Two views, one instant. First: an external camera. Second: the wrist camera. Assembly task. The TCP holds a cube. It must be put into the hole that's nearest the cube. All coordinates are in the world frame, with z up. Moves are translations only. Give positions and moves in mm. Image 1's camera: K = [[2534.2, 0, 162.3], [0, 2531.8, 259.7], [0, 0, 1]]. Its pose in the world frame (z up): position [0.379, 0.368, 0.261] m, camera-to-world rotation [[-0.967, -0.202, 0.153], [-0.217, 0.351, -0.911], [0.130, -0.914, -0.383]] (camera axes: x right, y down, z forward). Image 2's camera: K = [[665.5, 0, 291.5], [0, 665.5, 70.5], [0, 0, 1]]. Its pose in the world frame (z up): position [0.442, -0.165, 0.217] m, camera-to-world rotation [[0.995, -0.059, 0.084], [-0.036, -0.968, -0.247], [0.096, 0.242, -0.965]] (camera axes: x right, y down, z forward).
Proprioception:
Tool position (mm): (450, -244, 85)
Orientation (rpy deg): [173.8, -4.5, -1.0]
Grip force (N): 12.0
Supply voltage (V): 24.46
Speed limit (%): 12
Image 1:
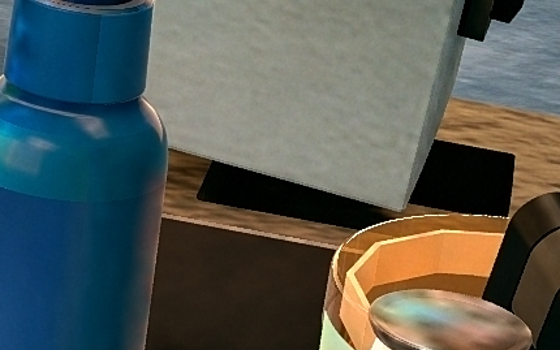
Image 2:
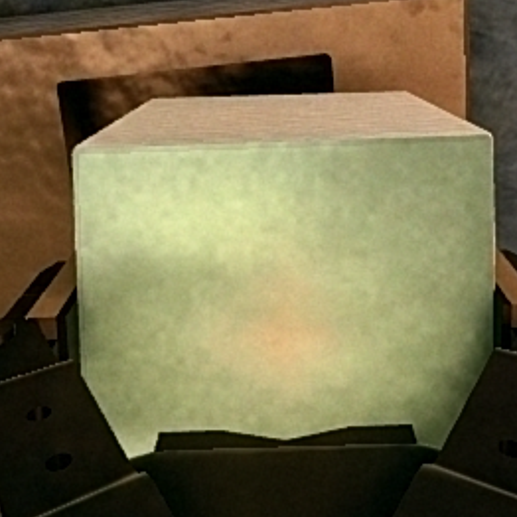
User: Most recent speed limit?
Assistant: 12%
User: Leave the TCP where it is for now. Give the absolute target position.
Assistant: (450, -244, 85)
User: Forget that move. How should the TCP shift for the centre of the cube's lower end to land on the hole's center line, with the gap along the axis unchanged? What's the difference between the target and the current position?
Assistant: (-20, 4, 0)
